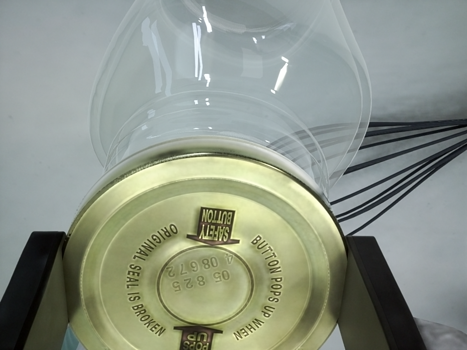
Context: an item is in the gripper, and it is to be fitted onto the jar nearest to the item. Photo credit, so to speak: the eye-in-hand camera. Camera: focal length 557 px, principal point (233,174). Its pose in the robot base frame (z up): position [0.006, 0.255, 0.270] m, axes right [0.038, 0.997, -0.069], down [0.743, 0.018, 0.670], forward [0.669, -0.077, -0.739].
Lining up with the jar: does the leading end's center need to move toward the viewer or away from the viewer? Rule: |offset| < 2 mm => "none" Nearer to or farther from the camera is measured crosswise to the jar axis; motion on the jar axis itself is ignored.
none
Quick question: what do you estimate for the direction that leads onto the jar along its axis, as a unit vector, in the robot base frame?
[0.00, 0.00, -1.00]
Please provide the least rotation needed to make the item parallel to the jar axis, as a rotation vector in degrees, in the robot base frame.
[8, 18, 0]
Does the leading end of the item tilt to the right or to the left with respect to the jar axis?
left
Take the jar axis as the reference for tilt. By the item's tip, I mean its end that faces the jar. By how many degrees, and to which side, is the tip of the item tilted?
5.2° to the left
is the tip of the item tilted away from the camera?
yes
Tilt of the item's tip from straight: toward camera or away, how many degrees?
Away, 19.1°
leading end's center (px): (205,263)
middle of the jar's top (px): (212,219)
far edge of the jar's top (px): (202,288)
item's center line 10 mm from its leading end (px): (206,287)
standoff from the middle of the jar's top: 13.8 mm
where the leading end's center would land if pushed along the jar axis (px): (211,221)
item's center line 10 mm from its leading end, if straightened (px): (201,297)
